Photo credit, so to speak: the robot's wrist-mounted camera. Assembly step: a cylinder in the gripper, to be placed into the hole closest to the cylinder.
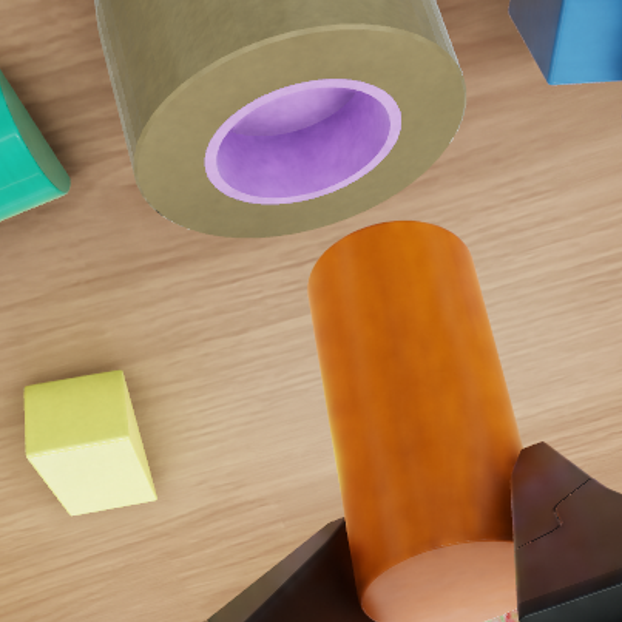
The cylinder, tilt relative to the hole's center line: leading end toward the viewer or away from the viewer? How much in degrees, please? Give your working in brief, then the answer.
If it were straight, the cylinder would be seen about 64° from end-on
It's seen about 50° from end-on
Its rear end leans 64 - 50 = 14° toward the viewer, so its leading end points away from the viewer
Answer: 14° away
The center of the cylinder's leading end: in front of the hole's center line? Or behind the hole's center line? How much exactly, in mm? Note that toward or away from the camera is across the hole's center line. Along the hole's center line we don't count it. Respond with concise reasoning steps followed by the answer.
Leading end at (390, 278), hole at (304, 146)
Gap along the axis ≈ 34.3 mm
Pushed straight in, it lands at (337, 115)
Its miss has a component of 18.8 px toward the viewer
Scale that way ≈ 3.09 px/mm
Offset = 18.8 / 3.09 = 6.1 mm
Answer: 6.1 mm in front
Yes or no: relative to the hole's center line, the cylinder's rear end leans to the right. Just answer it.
No
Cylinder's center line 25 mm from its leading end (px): (415, 394)
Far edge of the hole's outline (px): (319, 190)
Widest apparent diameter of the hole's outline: 179 px
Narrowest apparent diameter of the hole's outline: 101 px
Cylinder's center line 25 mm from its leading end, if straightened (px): (431, 408)
